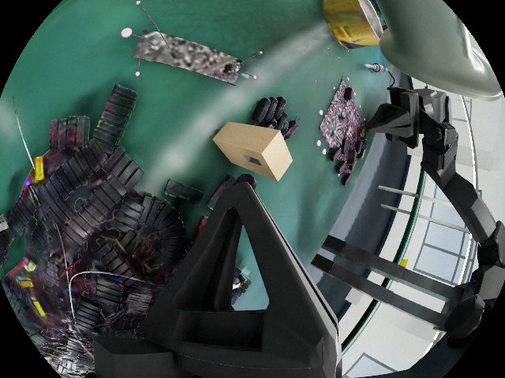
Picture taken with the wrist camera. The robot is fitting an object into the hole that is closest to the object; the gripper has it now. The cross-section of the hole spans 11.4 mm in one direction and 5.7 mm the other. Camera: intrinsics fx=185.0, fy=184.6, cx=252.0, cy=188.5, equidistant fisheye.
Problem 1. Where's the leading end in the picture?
(251, 176)
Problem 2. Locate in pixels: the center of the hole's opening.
(252, 160)
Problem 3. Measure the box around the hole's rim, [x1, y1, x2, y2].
[243, 154, 262, 166]
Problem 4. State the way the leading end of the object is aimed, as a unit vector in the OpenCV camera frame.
[0.58, -0.79, 0.21]
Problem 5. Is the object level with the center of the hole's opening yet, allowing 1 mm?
no
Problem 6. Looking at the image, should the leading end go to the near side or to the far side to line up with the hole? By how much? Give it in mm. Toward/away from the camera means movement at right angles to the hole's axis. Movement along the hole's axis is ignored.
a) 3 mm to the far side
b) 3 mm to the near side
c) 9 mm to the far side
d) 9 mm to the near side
a
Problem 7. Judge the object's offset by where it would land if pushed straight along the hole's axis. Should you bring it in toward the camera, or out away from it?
Out away from it
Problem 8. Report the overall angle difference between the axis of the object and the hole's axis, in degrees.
0.2°
